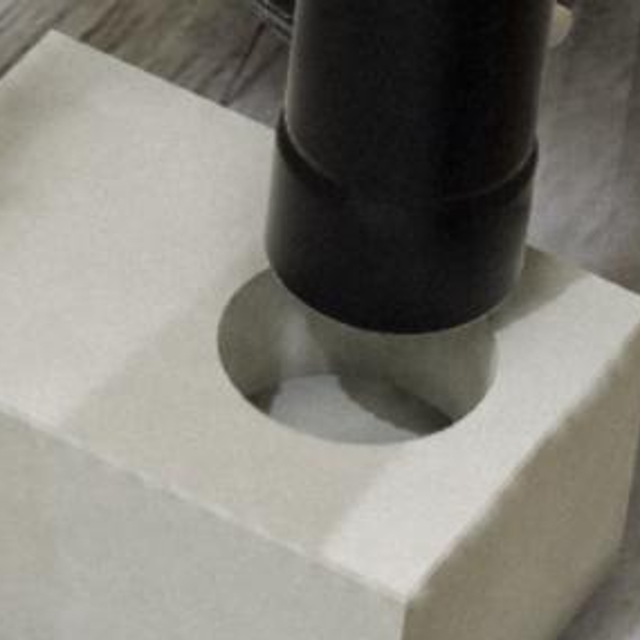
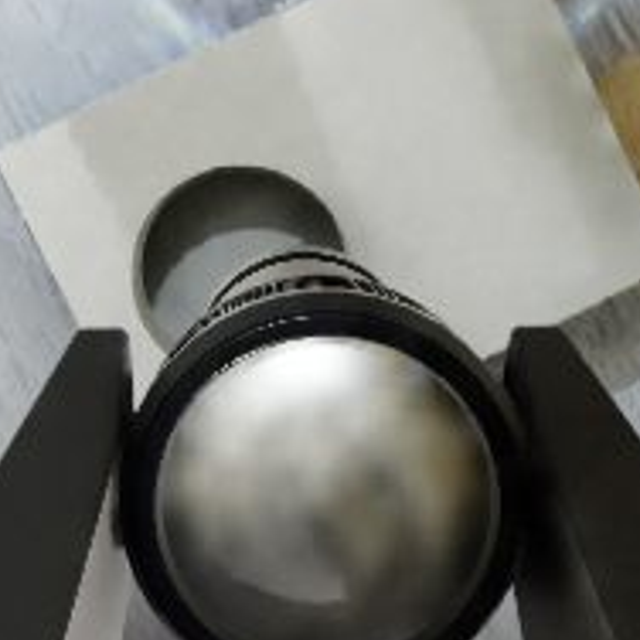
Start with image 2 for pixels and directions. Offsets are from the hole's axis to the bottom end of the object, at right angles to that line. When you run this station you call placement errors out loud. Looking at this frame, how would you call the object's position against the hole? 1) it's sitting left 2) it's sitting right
2
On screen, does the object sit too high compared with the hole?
No
